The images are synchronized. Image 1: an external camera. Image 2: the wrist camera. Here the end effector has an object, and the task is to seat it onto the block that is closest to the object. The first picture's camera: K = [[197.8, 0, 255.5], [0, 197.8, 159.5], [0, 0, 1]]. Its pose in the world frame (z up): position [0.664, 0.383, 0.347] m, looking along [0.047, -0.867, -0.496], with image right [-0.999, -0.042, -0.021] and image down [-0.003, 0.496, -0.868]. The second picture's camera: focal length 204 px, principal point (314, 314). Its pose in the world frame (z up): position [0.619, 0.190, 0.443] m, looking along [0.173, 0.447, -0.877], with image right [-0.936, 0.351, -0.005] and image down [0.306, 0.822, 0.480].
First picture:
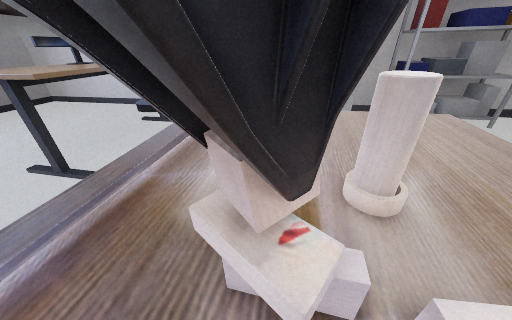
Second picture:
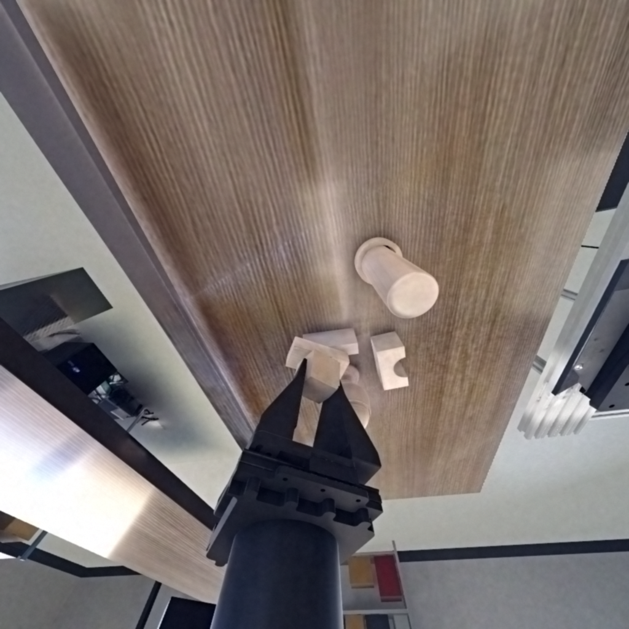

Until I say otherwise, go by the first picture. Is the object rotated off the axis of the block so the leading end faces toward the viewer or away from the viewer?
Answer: away

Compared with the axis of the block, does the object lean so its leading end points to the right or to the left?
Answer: right

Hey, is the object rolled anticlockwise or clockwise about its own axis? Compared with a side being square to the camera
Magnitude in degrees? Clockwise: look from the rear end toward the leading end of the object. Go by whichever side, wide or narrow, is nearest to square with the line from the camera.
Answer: anticlockwise, 29.4°

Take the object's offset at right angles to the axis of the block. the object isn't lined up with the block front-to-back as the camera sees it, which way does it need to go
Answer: forward, toward the camera

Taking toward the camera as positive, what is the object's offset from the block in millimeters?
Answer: -8.7 mm

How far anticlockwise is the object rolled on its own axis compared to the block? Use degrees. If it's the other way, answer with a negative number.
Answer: -12.0

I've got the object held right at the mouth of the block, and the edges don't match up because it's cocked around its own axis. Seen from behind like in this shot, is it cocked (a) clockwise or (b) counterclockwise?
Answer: a
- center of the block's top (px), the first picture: (258, 223)
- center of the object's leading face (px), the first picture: (267, 193)
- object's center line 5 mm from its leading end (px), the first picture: (265, 184)
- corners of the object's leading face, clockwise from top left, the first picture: (221, 192), (272, 164), (320, 194), (260, 237)
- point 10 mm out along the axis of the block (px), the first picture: (258, 204)
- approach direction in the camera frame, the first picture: [0.02, 0.87, 0.50]
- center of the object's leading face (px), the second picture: (318, 363)
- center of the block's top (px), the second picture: (317, 364)
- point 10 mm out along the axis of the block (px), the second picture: (317, 371)
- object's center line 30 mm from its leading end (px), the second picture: (314, 390)
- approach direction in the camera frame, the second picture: [0.01, -0.48, 0.88]
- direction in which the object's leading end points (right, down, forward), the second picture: [0.13, -0.57, 0.81]
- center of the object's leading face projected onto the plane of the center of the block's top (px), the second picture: (318, 357)
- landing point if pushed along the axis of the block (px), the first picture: (267, 208)
